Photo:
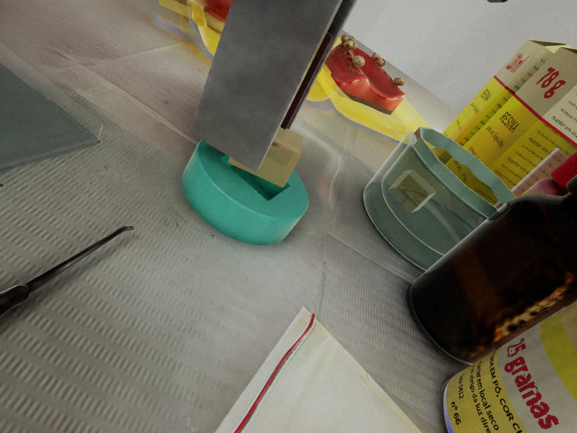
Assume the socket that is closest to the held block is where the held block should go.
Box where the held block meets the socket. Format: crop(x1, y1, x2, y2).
crop(150, 90, 290, 230)
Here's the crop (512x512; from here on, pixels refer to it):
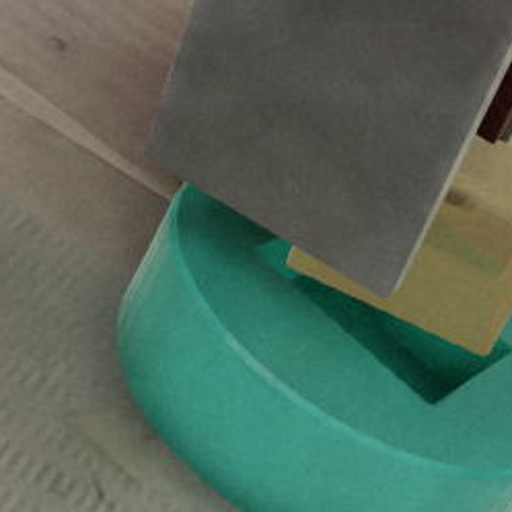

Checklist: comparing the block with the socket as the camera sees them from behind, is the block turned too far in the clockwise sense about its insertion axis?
No

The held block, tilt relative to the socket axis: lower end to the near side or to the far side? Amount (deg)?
Near side, 1 degree

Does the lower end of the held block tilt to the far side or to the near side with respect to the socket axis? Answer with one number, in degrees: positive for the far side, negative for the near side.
-1

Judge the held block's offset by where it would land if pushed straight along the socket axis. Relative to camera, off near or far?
Near

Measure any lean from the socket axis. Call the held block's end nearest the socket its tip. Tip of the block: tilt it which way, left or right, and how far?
6° to the left

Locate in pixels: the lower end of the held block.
[398, 274]

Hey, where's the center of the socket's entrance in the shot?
[389, 301]

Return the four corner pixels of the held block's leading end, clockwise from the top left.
[316, 195], [499, 281], [486, 360], [283, 267]

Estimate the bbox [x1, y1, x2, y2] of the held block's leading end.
[283, 195, 499, 360]

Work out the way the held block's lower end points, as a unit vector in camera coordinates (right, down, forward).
[-0.44, 0.73, 0.52]

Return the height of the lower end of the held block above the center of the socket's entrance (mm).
3.6 mm

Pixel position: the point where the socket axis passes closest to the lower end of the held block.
[406, 274]

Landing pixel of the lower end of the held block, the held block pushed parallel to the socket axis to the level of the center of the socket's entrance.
[380, 302]

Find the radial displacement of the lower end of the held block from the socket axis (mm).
1.2 mm
